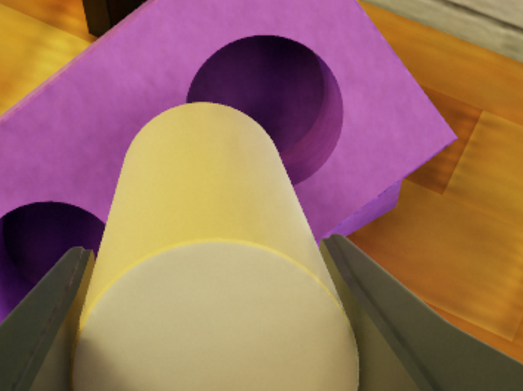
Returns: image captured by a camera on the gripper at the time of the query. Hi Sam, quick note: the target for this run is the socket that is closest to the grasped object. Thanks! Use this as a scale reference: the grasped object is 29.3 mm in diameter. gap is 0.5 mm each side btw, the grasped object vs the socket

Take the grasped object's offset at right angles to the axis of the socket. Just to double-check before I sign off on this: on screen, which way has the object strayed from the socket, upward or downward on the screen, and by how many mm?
Downward, 10.2 mm
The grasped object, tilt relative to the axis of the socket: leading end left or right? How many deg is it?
1 deg left
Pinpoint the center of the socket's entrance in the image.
x=264, y=114
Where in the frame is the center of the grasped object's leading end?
x=202, y=181
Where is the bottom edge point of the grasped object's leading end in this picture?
x=202, y=259
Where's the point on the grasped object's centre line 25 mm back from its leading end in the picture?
x=204, y=216
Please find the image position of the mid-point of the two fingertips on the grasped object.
x=199, y=263
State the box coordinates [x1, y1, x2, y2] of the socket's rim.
[185, 35, 343, 191]
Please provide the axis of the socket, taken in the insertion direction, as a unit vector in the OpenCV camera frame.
[-0.03, -0.20, 0.98]
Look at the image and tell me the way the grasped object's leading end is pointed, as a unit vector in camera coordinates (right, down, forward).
[-0.04, -0.20, 0.98]
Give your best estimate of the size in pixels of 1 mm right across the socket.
5.2
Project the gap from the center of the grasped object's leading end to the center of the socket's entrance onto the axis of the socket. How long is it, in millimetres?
Hard to tell from nearly end-on: about 6 to 28 mm. A look from the side would settle it.
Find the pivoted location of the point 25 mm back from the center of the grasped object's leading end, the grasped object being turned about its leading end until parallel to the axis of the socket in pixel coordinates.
x=202, y=216
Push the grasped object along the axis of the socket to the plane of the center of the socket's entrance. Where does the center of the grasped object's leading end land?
x=202, y=167
